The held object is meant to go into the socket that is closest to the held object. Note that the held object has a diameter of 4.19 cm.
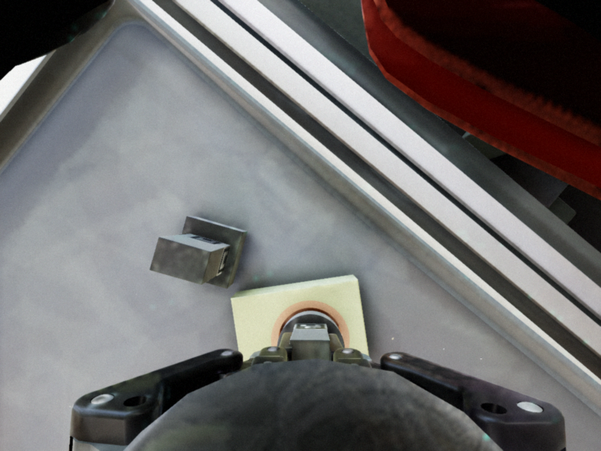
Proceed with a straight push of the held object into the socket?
No. Tilt the held object's tail end 10 degrees further from the camera, pivoting on its leading end. Then guide it straight in.
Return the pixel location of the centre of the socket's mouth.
(310, 339)
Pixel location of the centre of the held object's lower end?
(311, 342)
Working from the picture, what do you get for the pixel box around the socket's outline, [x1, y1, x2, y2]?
[278, 307, 342, 371]
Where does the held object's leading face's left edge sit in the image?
(280, 345)
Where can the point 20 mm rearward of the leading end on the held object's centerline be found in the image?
(310, 349)
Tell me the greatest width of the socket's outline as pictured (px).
64
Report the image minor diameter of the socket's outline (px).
63
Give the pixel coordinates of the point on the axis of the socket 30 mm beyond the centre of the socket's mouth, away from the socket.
(311, 358)
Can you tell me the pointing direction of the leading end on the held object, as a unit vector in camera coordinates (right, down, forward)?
[0.04, 0.16, 0.99]
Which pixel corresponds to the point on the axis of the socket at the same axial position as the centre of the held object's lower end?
(310, 343)
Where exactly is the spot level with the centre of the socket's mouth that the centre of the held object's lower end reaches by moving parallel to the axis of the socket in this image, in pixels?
(310, 339)
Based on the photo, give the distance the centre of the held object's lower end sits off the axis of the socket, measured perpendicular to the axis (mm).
0
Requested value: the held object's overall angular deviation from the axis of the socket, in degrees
10
